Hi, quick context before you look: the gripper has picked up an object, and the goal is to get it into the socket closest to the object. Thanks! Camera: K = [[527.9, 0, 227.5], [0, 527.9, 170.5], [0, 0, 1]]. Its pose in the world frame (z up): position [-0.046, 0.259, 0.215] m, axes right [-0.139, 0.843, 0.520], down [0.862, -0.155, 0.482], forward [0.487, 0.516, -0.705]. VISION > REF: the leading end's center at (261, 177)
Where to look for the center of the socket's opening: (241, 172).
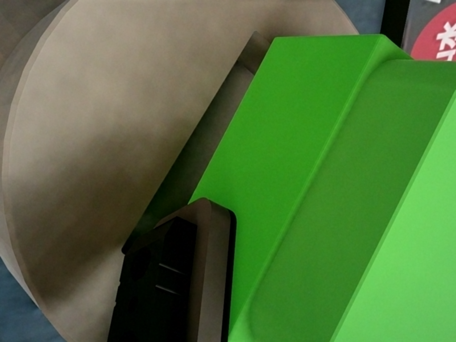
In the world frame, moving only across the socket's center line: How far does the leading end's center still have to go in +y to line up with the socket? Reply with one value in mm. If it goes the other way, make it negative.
0
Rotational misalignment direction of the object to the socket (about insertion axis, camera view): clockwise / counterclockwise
counterclockwise
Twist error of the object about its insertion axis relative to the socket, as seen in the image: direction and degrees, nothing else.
counterclockwise 8°
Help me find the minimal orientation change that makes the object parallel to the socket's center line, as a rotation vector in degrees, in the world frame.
[-3, -8, -1]
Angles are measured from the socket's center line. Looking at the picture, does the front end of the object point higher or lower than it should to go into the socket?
higher
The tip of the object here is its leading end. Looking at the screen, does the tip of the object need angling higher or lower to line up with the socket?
Lower
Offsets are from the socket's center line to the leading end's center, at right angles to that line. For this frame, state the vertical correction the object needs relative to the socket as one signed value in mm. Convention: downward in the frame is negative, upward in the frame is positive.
+1 mm
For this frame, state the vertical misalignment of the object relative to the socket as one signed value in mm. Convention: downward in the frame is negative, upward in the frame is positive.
-1 mm
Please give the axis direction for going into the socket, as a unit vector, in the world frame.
[0.43, 0.00, -0.90]
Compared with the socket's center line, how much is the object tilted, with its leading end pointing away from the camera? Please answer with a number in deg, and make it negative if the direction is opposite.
+1
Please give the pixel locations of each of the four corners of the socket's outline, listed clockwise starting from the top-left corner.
(256, 28), (337, 109), (226, 315), (119, 252)
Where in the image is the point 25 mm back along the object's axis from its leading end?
(324, 203)
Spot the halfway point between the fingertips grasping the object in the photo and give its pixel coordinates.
(253, 271)
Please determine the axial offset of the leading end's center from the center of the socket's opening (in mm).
9
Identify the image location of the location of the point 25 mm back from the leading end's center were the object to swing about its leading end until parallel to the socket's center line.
(329, 186)
